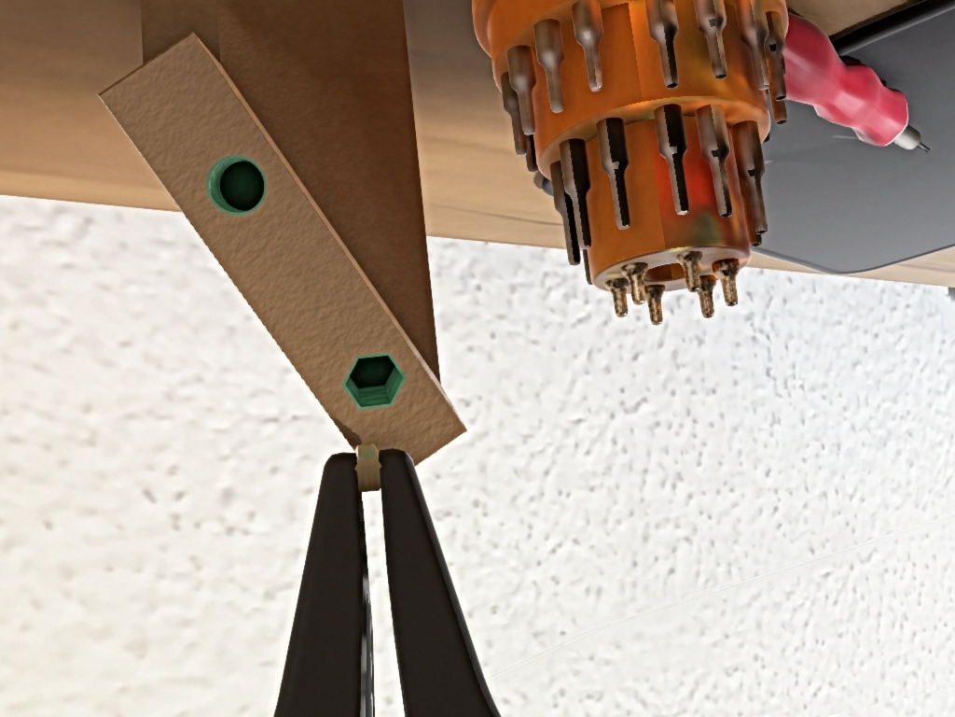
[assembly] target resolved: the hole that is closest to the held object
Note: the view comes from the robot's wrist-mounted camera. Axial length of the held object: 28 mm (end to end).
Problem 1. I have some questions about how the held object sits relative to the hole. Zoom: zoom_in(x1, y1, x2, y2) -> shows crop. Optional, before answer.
zoom_in(250, 310, 530, 590)
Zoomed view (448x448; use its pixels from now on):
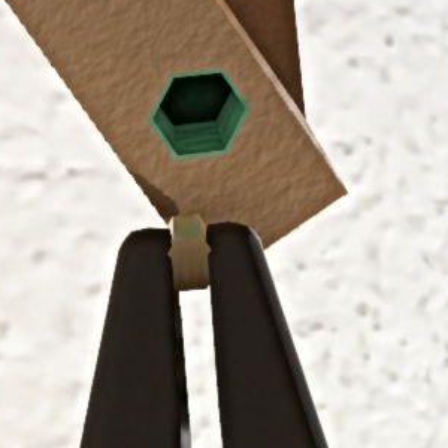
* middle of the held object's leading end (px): (185, 222)
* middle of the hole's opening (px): (199, 114)
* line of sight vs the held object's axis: 6.2°
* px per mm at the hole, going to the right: 11.8
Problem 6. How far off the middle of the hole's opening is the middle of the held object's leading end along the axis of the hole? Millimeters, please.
Can't tell exactly when looking along the axis: probably 0 to 14 mm. A look from the side would help.
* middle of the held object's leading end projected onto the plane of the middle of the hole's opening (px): (185, 220)
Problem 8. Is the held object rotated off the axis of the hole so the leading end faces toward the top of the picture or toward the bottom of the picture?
down
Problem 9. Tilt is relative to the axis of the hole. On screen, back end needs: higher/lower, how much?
Lower, 7.5°
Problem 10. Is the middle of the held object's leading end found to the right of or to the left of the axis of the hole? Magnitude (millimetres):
left, 1 mm
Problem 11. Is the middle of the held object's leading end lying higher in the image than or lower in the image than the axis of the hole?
lower
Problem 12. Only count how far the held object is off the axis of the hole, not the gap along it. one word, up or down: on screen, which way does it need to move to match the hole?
up
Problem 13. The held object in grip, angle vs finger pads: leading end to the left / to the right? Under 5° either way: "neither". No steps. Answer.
neither
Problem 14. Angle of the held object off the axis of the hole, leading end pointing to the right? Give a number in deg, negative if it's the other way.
1.1
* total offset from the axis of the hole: 9 mm
